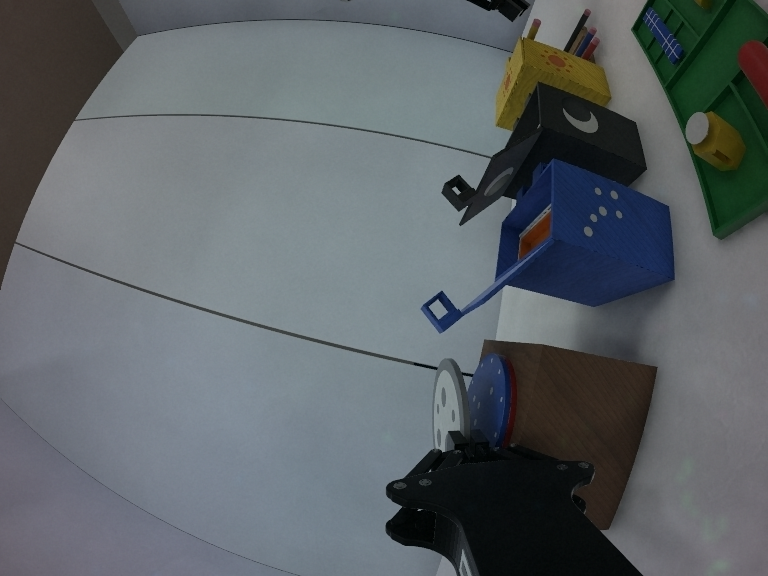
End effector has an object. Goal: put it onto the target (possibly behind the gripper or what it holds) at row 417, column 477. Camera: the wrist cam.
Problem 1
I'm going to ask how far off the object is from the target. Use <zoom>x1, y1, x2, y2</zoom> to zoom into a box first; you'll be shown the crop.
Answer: <zoom>310, 266, 620, 576</zoom>
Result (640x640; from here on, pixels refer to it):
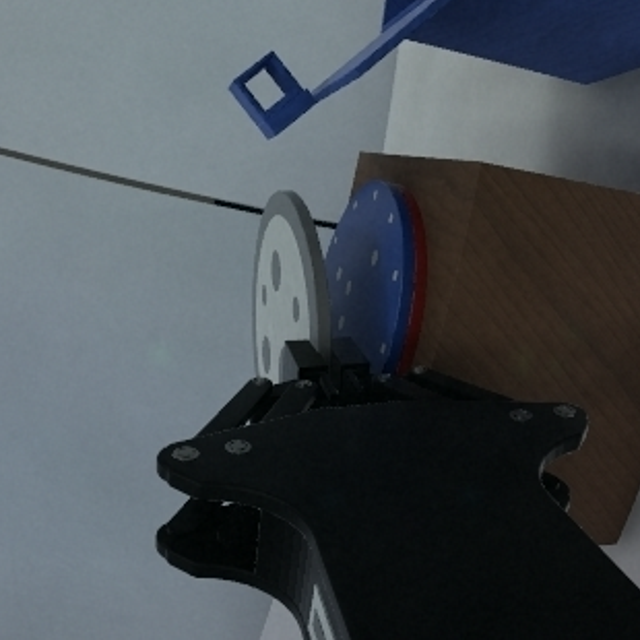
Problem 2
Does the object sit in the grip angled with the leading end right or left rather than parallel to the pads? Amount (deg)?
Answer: Unclear from this view: probably between 59 degrees right and 99 degrees right. A closer look or another angle would help.
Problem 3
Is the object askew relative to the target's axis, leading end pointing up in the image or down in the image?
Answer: up
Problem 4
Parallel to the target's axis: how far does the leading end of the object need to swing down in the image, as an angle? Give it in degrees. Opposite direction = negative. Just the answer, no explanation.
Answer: 13
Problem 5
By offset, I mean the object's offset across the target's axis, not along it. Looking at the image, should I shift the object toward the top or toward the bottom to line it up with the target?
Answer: Shift it toward the top of the image.
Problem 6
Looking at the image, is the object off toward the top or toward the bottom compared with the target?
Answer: It's off toward the bottom of the image.
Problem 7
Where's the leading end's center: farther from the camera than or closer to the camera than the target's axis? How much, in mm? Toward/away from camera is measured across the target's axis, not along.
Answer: Can't tell exactly from this view: probably between 3.0 mm closer and 7.0 mm farther. A closer look or another angle would help.
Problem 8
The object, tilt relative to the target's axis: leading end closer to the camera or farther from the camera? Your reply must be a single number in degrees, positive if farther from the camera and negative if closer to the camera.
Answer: 1
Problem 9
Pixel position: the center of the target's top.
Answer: [346, 313]
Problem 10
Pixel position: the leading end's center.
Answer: [290, 328]
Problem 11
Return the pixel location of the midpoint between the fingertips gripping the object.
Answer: [312, 362]
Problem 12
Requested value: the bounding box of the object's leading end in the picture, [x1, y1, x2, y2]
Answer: [262, 191, 331, 465]
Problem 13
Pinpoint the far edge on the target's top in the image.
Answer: [311, 309]
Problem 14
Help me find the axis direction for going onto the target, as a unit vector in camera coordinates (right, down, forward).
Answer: [0.97, 0.22, -0.04]
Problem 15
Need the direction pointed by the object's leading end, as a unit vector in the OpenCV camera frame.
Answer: [1.00, 0.01, 0.05]
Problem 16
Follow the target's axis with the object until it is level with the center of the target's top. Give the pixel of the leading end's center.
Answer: [342, 336]
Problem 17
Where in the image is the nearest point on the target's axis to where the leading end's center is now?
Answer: [295, 305]
